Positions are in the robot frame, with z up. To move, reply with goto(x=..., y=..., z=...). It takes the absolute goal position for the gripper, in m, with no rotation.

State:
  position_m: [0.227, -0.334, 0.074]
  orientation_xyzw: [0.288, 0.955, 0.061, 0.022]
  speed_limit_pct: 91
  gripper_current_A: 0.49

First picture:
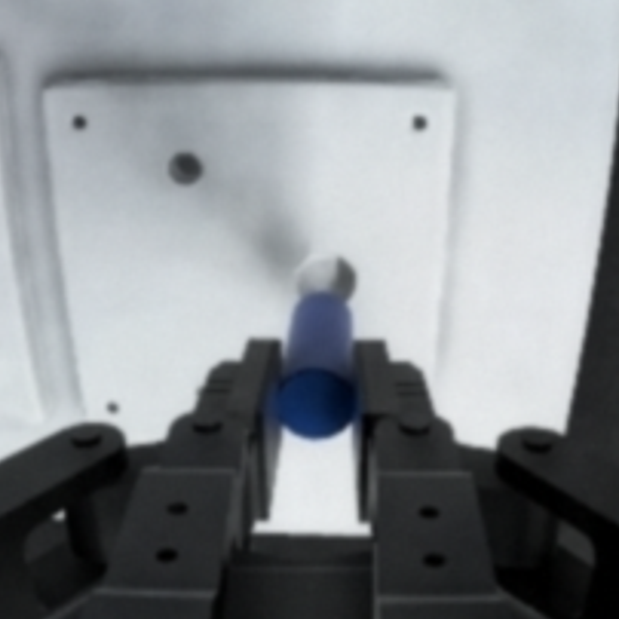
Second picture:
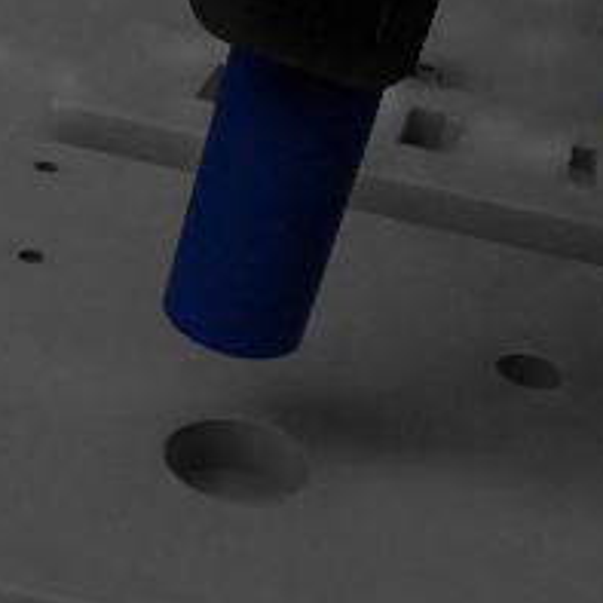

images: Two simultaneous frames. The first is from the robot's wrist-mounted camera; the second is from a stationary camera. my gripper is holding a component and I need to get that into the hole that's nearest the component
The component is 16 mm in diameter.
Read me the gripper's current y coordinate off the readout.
-0.334 m
